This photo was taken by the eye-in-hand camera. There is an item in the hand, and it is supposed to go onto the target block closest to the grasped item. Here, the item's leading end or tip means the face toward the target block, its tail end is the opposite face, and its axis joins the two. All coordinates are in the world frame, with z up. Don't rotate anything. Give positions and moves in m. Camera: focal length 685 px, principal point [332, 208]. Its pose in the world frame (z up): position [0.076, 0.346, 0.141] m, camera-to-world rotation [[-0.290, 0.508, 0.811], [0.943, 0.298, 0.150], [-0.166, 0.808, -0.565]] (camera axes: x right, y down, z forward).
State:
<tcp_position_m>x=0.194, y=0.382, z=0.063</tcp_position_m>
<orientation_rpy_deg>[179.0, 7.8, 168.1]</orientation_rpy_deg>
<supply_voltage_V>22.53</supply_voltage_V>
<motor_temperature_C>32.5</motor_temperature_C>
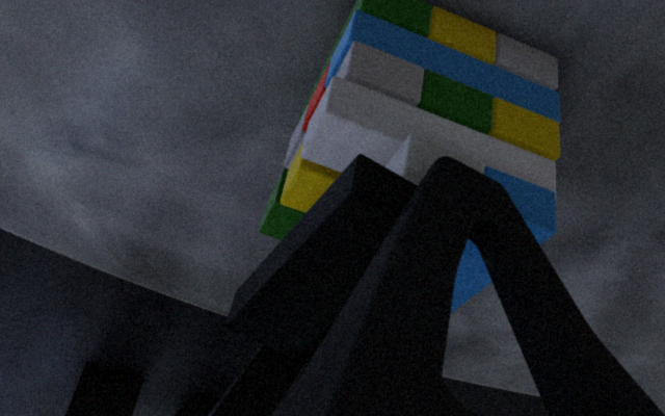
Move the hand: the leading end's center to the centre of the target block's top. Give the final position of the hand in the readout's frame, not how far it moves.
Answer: x=0.203, y=0.380, z=0.045
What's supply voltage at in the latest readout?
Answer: 22.53 V
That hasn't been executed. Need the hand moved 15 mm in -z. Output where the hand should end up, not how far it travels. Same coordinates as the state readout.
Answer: x=0.194, y=0.382, z=0.048
